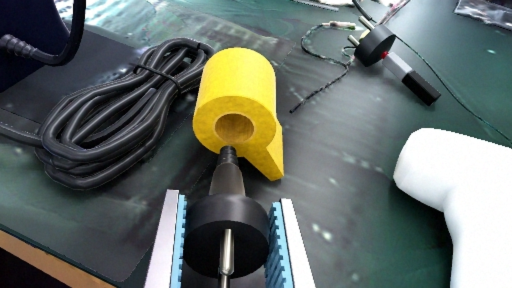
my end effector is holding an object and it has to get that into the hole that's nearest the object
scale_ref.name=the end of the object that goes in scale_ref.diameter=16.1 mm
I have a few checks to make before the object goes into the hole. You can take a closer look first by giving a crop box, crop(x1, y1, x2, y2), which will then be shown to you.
crop(110, 78, 320, 288)
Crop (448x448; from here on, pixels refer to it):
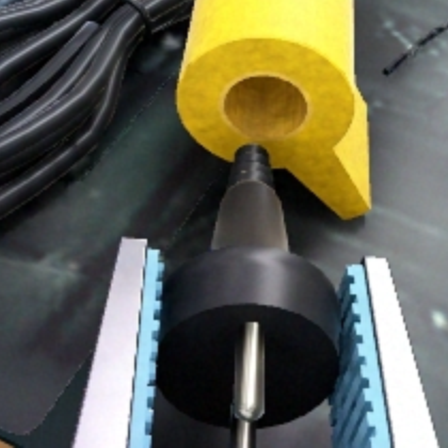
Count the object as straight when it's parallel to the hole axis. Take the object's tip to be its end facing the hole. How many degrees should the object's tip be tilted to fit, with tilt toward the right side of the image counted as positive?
3°
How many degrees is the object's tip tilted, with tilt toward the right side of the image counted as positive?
-3°
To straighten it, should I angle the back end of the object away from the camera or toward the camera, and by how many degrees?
Away from the camera, 10 degrees
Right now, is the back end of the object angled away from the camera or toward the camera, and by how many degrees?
Toward the camera, 10 degrees
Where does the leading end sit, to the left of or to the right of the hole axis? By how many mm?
2.1 mm left
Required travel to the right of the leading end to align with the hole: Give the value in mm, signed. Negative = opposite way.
2.1
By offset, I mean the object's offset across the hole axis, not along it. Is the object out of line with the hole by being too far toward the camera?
No
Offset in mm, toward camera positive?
-11.9 mm
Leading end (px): (251, 151)
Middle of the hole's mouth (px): (265, 107)
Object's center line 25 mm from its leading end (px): (250, 220)
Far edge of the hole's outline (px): (262, 137)
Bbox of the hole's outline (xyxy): [223, 75, 307, 137]
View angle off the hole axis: 42°
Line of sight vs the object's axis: 35°
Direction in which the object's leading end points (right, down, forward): [-0.04, -0.57, 0.82]
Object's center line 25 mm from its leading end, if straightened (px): (243, 234)
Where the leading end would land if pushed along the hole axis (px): (252, 144)
